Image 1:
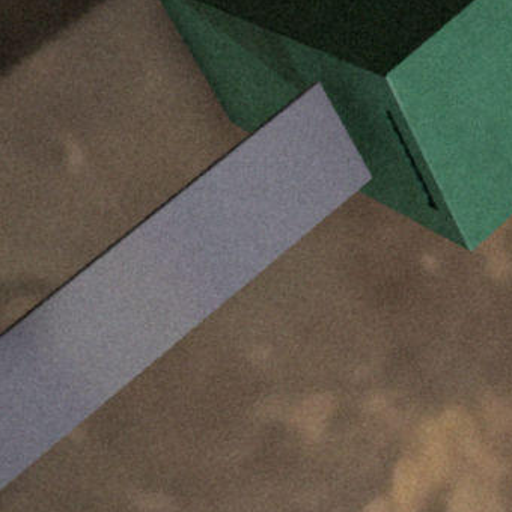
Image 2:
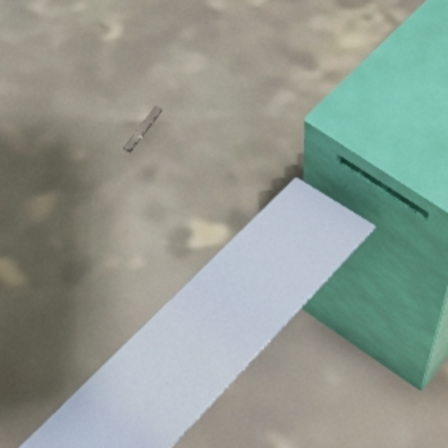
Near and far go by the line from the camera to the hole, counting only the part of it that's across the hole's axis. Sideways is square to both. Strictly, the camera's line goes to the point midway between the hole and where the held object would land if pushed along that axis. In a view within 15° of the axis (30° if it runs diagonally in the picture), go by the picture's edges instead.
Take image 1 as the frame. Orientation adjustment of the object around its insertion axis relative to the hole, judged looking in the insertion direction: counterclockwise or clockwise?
clockwise
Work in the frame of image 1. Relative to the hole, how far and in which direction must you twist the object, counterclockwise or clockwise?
Twist it 5.2° clockwise.
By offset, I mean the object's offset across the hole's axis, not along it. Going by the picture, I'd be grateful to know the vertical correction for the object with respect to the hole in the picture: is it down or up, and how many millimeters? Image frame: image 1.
Down, 10.1 mm
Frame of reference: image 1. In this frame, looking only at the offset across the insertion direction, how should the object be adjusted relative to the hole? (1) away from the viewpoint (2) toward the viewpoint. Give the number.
2
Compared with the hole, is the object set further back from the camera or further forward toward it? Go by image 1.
Further back
